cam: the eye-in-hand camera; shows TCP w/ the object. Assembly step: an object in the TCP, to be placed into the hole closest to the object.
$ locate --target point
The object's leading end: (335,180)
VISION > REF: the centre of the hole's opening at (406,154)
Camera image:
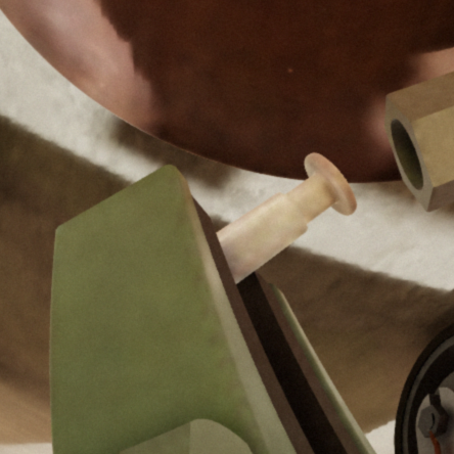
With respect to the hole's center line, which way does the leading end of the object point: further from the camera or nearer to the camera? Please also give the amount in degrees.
14° further
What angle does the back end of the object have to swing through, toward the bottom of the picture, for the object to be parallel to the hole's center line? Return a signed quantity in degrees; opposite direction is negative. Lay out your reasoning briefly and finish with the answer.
Leading end at (335,180)
20 mm back along its center line: (247,243)
If it were straight, that would be at (232,214)
The difference has a component of 31.1 px toward the bottom of the picture
At about 5.59 px/mm, that's 31.1 / 5.59 = 5.6 mm
Its back end leans asin(5.6 / 20) = 16° that way, so its leading end points toward the top of the picture
=> -16
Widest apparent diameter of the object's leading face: 73 px
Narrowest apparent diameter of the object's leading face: 24 px
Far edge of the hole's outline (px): (398,157)
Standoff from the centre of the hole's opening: 15.0 mm
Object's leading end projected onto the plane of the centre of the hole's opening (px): (409,154)
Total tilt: 22°
